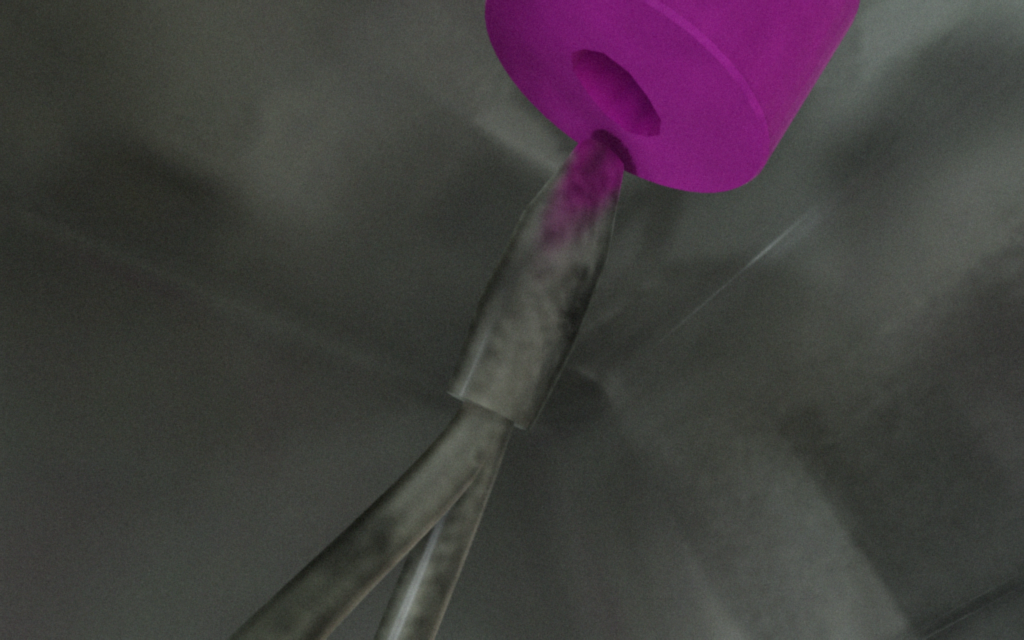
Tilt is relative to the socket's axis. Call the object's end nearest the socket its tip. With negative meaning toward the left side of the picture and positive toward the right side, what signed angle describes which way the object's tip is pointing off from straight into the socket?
-9°

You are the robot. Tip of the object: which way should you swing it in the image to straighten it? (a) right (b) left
a

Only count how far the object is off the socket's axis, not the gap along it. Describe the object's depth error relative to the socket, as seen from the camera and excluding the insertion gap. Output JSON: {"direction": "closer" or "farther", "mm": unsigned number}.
{"direction": "farther", "mm": 9}

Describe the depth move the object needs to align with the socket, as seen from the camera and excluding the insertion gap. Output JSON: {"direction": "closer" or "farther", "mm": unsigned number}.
{"direction": "closer", "mm": 9}

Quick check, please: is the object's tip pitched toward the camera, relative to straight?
No

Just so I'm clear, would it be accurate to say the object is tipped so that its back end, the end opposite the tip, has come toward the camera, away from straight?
Yes

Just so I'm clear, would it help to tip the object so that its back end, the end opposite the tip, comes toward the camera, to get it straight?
No
